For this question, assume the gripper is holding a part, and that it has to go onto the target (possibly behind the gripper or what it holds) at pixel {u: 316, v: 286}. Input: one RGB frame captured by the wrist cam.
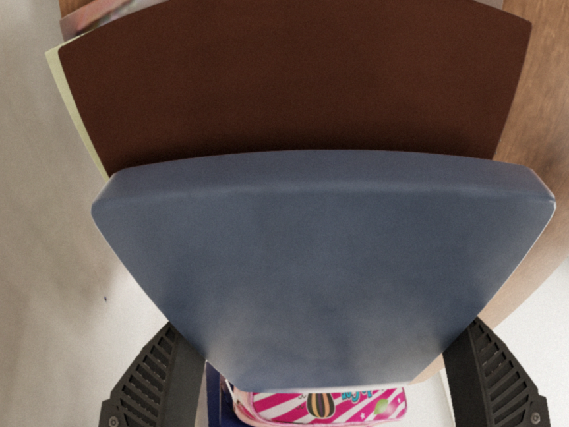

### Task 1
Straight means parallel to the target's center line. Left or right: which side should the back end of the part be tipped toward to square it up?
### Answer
Right

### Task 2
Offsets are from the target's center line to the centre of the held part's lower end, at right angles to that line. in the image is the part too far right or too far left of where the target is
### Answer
too far right

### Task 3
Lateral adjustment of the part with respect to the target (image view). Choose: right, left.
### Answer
Left

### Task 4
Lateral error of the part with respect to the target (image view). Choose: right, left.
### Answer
Right

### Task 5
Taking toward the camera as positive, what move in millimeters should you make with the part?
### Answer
10.5 mm

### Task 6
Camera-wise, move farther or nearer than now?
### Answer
Nearer
